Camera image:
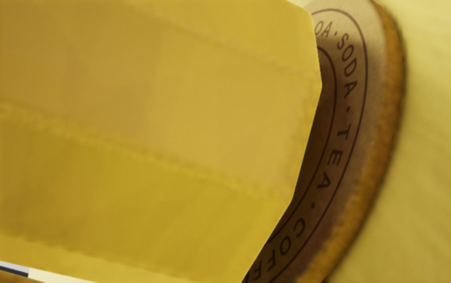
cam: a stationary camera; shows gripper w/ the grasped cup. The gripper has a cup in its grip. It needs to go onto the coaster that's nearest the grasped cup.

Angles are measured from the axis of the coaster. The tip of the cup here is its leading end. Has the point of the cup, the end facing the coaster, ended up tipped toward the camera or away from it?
Toward the camera

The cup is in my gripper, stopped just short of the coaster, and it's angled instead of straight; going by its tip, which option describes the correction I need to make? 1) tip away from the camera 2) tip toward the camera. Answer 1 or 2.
1

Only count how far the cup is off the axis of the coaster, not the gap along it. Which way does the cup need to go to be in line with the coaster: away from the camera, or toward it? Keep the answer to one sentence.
It needs to go away from the camera.

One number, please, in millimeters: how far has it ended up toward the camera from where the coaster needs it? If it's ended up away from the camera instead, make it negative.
+6 mm

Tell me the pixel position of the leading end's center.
(241, 151)

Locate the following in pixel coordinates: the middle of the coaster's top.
(265, 148)

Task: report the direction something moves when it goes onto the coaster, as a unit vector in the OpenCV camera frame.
[0.85, 0.37, 0.38]

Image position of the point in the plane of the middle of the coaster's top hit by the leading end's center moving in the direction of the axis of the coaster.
(268, 163)
